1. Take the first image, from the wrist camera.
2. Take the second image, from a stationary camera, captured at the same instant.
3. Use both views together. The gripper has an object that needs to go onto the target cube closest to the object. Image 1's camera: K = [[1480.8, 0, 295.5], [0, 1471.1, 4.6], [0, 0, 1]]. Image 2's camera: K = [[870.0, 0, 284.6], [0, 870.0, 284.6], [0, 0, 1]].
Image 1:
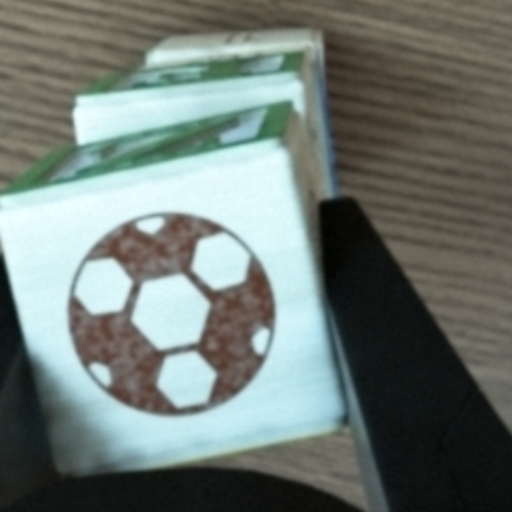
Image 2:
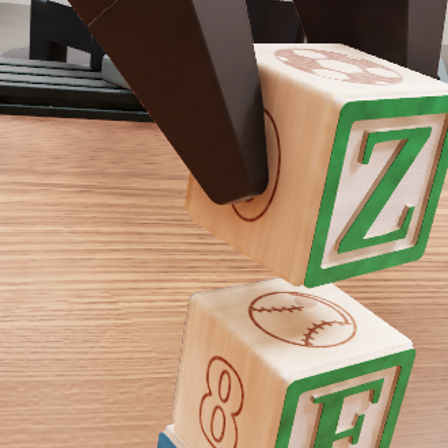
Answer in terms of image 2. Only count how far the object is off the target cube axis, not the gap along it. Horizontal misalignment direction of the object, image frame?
left
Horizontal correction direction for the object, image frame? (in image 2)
right
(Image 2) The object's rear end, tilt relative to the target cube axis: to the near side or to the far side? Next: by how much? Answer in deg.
far side, 1 deg
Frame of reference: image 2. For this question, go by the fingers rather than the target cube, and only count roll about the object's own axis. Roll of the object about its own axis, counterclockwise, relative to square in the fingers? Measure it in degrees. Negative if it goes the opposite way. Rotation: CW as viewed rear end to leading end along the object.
+5
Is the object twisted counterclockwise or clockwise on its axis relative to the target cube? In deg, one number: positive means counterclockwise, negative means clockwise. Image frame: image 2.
+6
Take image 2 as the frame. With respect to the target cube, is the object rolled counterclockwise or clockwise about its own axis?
counterclockwise
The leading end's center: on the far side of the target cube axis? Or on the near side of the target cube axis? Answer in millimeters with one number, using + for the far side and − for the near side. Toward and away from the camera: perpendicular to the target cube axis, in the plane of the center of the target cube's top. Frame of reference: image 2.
+2
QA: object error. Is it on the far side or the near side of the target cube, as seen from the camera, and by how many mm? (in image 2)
Far side, 2 mm
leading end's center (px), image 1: (201,245)
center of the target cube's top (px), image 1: (201,199)
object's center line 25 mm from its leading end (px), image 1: (176,301)
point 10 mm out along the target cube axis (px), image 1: (194,215)
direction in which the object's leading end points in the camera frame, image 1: [0.04, -0.06, 1.00]
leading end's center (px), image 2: (303,238)
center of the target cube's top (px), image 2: (303,317)
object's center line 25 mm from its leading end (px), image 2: (333,94)
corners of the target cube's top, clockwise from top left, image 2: (186,292), (315,267), (421,342), (286,380)
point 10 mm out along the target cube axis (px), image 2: (313,266)
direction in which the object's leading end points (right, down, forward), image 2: [-0.18, 0.88, 0.44]
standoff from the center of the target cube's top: 14 mm
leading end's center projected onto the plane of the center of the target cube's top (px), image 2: (289,310)
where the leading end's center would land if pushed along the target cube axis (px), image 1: (210,221)
